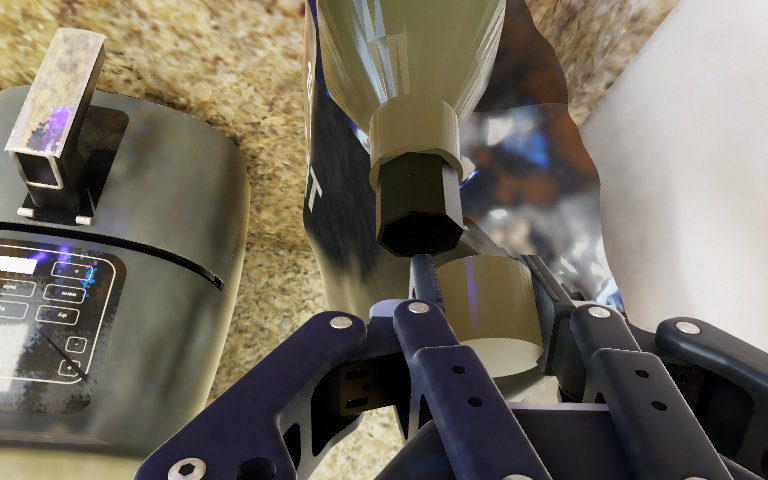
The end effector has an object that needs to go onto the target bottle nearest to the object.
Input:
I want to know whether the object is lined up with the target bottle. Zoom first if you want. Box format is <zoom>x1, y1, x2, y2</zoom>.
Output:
<zoom>350, 120, 630, 400</zoom>
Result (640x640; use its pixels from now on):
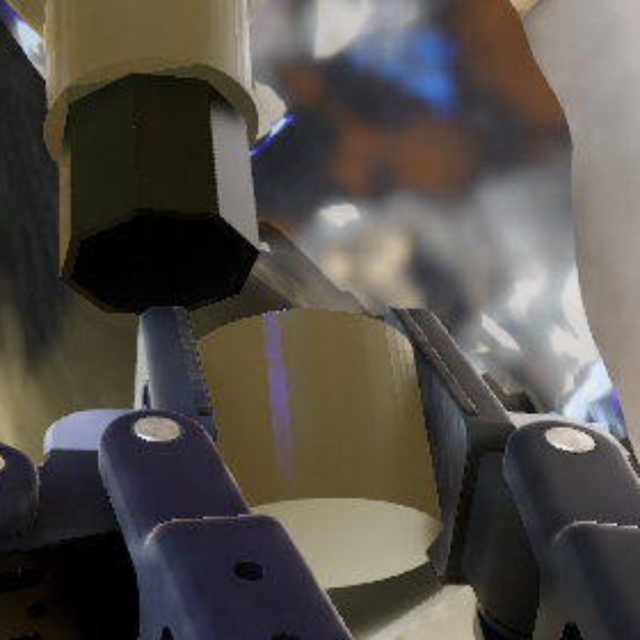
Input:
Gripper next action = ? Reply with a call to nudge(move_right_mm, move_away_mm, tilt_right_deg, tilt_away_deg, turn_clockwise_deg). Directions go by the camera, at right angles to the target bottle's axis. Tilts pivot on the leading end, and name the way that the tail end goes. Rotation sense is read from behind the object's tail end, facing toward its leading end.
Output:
nudge(-16.5, -15.1, 1, 1, 0)
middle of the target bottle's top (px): (158, 266)
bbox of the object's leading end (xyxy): [175, 306, 413, 419]
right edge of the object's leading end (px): (413, 359)
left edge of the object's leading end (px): (175, 375)
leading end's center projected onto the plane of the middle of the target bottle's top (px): (286, 314)
